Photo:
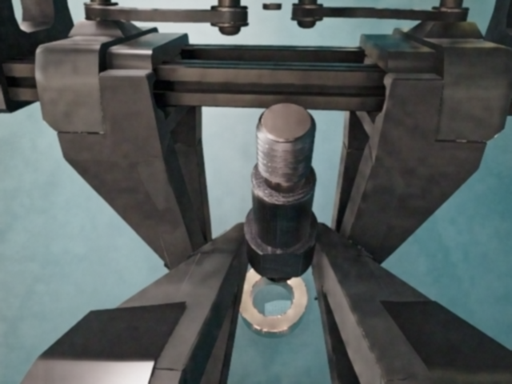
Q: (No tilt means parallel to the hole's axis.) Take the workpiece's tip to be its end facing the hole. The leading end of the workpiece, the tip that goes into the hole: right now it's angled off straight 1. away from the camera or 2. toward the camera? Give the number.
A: 2

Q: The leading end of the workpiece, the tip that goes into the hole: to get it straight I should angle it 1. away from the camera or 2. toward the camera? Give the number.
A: 1

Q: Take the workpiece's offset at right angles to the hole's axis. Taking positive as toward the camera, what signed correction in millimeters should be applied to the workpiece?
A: +2.2 mm

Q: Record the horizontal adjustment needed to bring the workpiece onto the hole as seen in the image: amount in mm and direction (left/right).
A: 2.2 mm left

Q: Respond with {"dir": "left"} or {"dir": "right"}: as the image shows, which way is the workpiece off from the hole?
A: {"dir": "right"}

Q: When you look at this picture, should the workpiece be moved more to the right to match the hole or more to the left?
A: left
